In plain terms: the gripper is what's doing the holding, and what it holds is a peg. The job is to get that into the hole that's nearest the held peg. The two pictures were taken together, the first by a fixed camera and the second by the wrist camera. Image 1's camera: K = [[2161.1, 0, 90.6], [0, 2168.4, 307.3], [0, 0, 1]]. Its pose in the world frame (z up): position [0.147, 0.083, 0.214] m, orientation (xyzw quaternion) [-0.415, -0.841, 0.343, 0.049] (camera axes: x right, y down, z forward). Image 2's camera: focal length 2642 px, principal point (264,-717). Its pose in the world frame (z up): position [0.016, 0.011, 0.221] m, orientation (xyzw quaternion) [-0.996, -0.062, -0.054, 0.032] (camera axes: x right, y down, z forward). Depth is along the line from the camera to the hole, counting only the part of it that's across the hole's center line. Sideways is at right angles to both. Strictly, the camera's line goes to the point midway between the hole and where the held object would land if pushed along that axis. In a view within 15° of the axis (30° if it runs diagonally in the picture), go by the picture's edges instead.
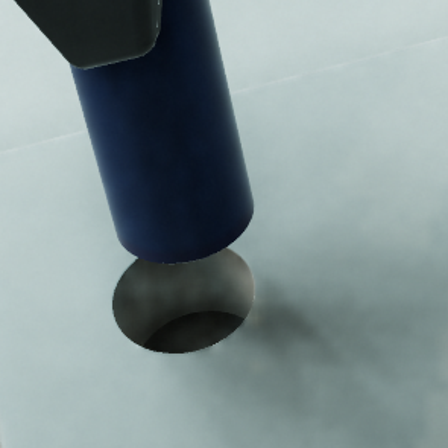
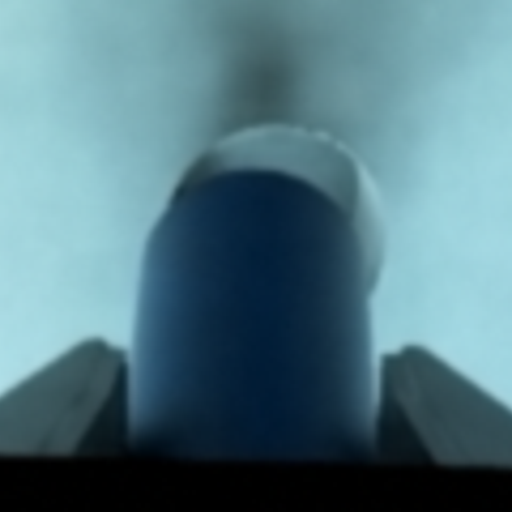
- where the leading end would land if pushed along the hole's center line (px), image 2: (237,231)
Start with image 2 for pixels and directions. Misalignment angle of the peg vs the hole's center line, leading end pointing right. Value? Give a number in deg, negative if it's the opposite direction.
8
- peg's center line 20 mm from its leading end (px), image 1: (150,79)
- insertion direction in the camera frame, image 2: [-0.11, 0.06, 0.99]
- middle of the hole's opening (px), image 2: (274,240)
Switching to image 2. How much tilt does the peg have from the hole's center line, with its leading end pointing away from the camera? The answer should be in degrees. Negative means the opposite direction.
-3
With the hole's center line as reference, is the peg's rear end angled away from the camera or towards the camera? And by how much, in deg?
away, 3°
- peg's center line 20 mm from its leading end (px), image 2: (251,409)
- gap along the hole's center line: 11.1 mm
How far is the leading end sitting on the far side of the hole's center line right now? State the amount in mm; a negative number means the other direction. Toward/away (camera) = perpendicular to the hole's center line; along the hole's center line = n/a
-1.7
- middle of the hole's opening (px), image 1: (183,295)
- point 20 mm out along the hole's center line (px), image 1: (152,181)
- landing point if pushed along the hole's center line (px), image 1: (201,280)
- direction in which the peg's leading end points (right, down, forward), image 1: [0.22, 0.72, 0.65]
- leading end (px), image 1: (185,219)
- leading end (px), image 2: (253,277)
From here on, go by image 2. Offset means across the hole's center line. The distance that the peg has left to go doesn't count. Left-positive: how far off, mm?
2.3 mm
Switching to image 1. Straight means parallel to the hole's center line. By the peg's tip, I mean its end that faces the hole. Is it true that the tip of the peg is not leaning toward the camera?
No
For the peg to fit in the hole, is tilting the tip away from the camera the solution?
Yes
